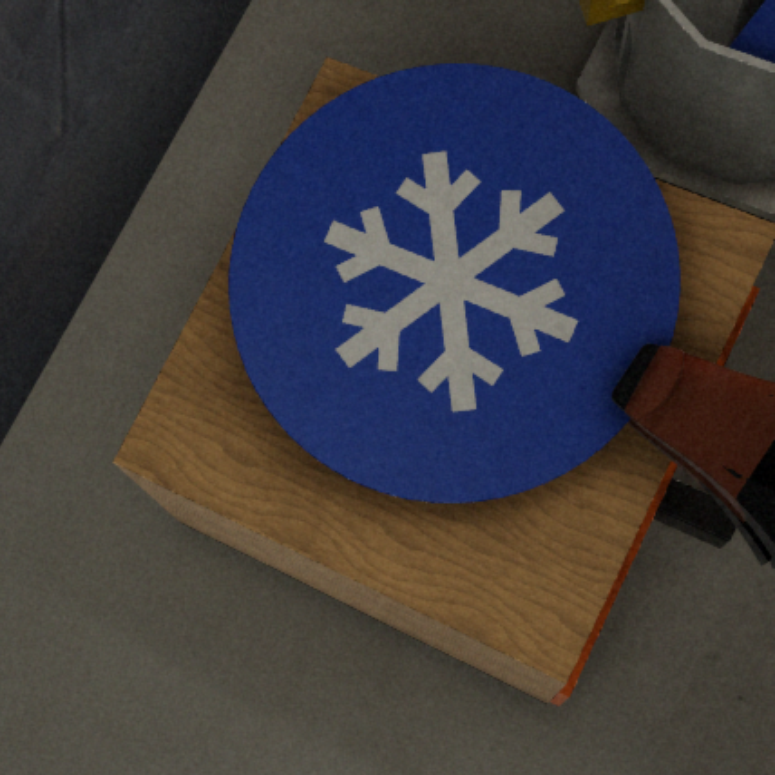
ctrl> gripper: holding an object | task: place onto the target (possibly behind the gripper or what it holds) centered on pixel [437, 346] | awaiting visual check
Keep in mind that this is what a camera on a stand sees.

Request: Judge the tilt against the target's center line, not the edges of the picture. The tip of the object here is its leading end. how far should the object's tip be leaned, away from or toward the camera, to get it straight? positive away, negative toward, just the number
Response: -10.0°

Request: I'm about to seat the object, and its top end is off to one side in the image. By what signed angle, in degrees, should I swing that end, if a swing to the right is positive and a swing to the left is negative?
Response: -2.5°

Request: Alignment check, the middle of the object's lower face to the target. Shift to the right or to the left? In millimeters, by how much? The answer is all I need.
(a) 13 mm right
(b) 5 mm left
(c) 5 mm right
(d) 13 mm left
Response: b

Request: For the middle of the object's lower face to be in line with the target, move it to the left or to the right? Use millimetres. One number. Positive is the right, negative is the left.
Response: -5

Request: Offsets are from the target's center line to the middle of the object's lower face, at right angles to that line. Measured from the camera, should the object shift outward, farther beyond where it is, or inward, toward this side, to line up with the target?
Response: Inward

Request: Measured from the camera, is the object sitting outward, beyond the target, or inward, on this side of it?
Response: Outward

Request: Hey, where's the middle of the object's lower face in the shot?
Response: (448, 283)

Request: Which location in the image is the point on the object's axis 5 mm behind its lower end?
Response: (449, 280)

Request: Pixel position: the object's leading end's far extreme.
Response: (437, 68)

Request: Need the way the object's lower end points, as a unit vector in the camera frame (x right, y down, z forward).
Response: [0.14, 0.07, 0.99]

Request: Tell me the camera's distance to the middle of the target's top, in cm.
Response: 49.0 cm

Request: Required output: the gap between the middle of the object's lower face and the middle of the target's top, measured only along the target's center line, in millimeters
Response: 22 mm

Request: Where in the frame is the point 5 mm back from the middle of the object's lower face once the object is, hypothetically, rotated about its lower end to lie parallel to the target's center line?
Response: (448, 278)

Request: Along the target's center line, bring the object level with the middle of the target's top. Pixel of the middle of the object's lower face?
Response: (449, 305)

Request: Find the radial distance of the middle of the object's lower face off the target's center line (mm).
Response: 16 mm
